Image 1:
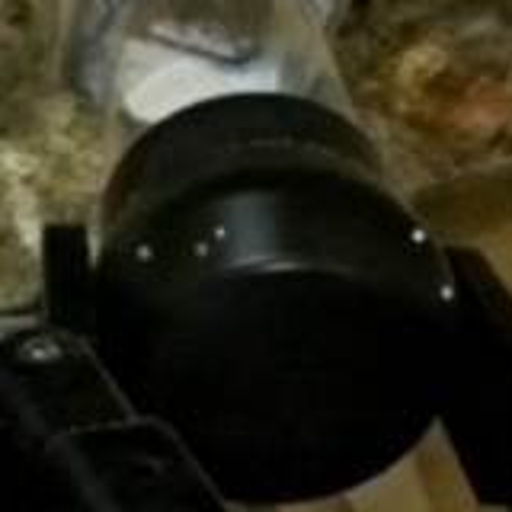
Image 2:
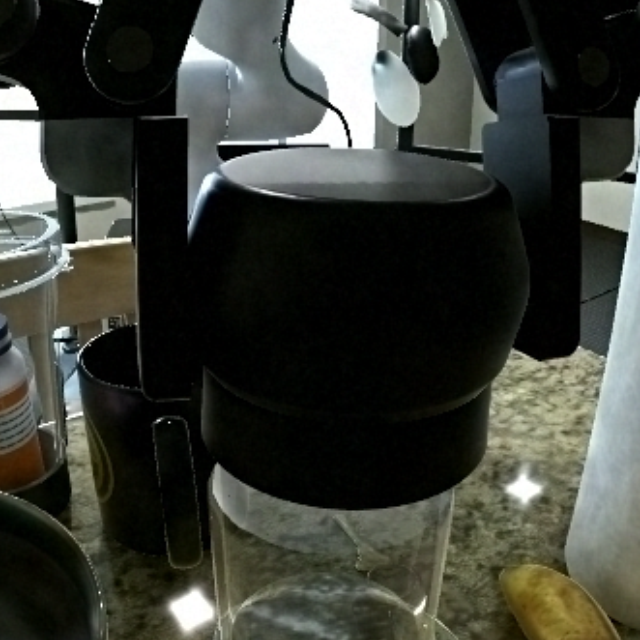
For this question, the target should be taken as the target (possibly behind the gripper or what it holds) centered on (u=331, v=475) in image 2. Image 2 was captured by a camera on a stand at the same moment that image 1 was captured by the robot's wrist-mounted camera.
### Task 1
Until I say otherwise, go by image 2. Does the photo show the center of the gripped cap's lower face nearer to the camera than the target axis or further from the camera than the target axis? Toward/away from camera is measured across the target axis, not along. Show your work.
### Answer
Image 2: leading end at (344, 422), target at (331, 475)
Image 1: leading end at (244, 220), target at (232, 166)
Let g be the gap along the axis, d the offset away from image 2's camera, and s the offset to the right in image 2
s ≈ 2.0 mm
In image 2 it looks 9.0 mm out along the axis: 0.82 g + 0.57 d - 0.01 s = 9.0
In image 1 it looks 9.1 mm out along the axis: 0.52 g - 0.72 d + 0.46 s = 9.1
Solving: g = 12.6 mm, d = -2.3 mm
So: Nearer
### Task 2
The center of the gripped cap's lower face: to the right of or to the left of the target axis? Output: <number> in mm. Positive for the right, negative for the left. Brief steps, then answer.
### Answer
Leading end at (344, 422), target at (331, 475)
Gap along the axis ≈ 12.5 mm
Pushed straight on, it lands at (342, 483)
Its miss has a component of 11.4 px to the right
Scale that way ≈ 5.66 px/mm
Offset = 11.4 / 5.66 = 2.0 mm
So: +2.0
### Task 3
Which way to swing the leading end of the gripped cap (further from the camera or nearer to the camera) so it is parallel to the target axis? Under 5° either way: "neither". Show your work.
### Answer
If it were straight, the gripped cap would be seen about 59° from end-on
It's seen about 59° from end-on
Its rear end leans 59 - 59 = 0°
So: neither
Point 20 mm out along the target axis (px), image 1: (243, 231)
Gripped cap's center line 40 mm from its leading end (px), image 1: (278, 389)
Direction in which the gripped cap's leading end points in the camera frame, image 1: [0.02, -0.58, 0.82]
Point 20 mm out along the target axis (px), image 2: (334, 376)
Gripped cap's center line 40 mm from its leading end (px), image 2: (358, 184)
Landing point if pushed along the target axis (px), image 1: (237, 180)
